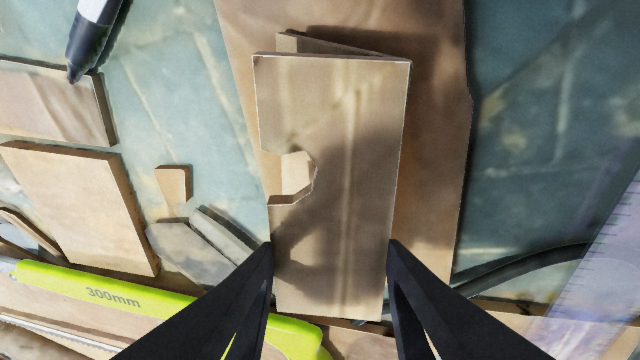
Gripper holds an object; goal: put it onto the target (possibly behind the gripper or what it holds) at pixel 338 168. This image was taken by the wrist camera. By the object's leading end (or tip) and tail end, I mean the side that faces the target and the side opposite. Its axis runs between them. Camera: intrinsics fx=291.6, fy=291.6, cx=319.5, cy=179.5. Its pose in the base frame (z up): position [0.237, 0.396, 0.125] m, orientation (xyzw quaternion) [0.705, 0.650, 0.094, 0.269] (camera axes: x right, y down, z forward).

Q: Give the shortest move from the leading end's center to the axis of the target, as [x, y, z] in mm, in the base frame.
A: [-5.7, 0.7, 0.0]
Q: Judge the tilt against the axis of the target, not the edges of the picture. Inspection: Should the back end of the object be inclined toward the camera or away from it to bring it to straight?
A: The back end should be inclined 8° away from the camera.
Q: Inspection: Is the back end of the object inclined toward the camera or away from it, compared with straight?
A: The back end is inclined 8° toward the camera.
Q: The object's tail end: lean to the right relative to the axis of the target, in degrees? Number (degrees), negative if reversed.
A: 9
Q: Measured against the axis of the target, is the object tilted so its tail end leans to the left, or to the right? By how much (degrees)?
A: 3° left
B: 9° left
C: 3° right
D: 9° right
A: D
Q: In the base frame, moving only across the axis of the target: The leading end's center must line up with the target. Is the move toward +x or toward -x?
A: -x
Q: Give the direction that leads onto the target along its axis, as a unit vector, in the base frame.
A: [0.00, 0.00, -1.00]
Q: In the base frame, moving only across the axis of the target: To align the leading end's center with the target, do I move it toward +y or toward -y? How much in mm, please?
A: 0.7 mm +y
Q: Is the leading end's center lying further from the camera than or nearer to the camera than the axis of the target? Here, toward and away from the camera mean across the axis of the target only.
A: Further
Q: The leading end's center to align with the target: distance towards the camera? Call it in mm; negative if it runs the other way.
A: 5.5
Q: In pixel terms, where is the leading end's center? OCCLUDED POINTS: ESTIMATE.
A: (329, 206)
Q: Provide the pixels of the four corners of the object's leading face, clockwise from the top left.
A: (255, 52), (407, 51), (379, 308), (279, 305)
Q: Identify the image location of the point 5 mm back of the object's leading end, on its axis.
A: (329, 213)
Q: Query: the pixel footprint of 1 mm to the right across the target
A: 2.3
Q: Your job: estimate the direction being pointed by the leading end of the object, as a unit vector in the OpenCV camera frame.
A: [0.04, -0.43, 0.90]
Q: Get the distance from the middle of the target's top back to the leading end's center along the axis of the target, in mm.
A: 20.3
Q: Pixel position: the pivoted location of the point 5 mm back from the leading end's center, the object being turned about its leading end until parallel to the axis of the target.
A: (327, 213)
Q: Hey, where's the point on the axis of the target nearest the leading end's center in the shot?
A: (329, 193)
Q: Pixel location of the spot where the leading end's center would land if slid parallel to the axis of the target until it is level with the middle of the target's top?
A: (338, 179)
